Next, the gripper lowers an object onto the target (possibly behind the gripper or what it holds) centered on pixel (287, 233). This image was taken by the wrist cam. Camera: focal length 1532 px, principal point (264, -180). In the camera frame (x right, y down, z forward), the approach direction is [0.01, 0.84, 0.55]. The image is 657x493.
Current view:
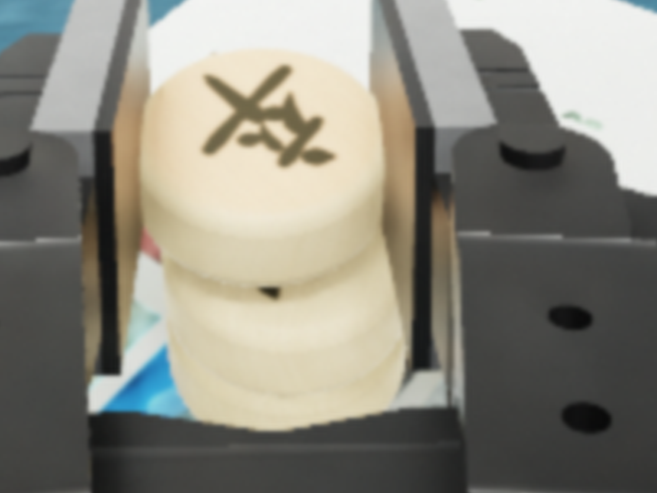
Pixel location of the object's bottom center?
(261, 196)
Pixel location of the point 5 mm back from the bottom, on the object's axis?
(261, 160)
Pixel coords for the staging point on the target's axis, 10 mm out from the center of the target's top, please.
(287, 162)
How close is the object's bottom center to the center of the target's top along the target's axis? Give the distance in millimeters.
2.2 mm
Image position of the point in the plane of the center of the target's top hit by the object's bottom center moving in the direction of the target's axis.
(261, 211)
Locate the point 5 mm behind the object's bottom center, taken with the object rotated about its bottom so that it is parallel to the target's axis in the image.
(261, 161)
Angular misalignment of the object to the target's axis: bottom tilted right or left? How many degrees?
Left, 0.3°
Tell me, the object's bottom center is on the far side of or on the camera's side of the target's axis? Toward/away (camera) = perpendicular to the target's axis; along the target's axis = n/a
Far side
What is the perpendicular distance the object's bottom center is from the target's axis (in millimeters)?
3.9 mm
